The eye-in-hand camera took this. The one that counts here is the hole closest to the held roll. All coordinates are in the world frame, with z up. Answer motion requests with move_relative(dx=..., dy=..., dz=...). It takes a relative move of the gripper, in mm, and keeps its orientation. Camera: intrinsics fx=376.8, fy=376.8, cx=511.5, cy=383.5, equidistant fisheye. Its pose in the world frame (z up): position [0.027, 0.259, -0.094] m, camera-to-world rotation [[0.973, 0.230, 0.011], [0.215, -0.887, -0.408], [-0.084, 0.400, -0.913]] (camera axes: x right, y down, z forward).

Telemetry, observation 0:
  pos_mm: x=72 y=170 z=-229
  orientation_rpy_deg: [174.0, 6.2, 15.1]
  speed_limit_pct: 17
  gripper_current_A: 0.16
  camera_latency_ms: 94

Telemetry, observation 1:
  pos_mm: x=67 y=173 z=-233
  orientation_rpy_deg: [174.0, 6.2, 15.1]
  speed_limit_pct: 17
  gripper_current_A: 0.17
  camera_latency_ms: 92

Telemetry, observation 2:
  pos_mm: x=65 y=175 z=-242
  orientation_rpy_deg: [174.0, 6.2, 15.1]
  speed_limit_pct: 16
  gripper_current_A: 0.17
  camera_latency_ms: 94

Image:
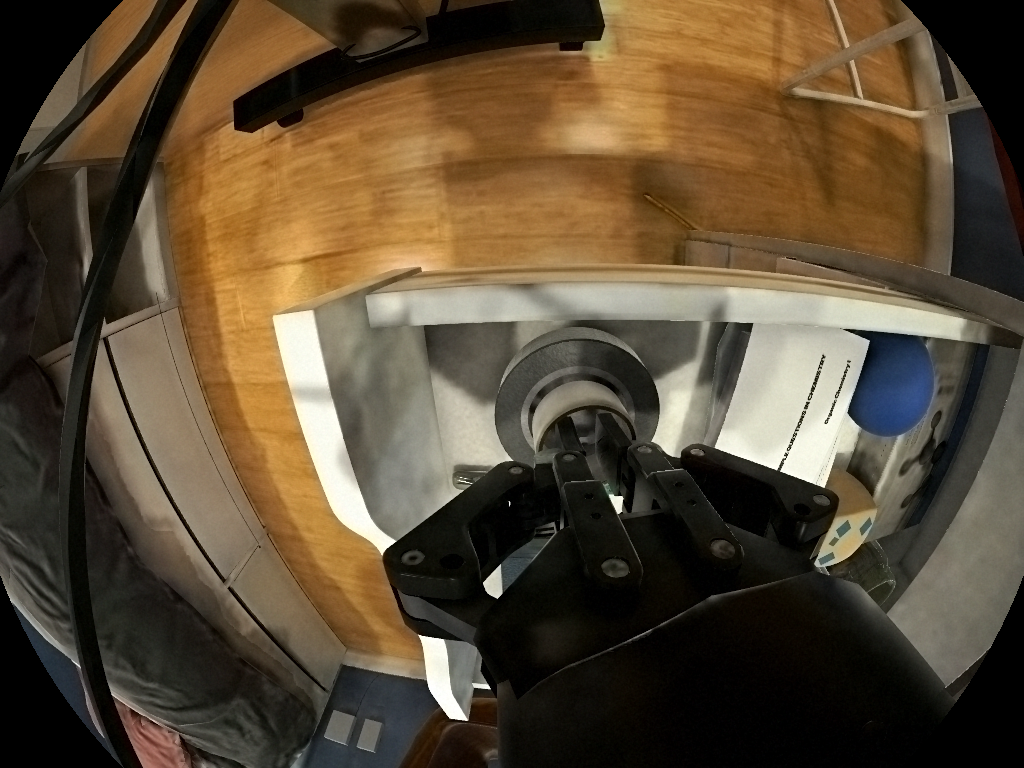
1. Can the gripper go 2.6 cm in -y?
move_relative(dx=0, dy=-26, dz=0)

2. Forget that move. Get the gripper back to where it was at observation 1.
move_relative(dx=2, dy=-2, dz=9)
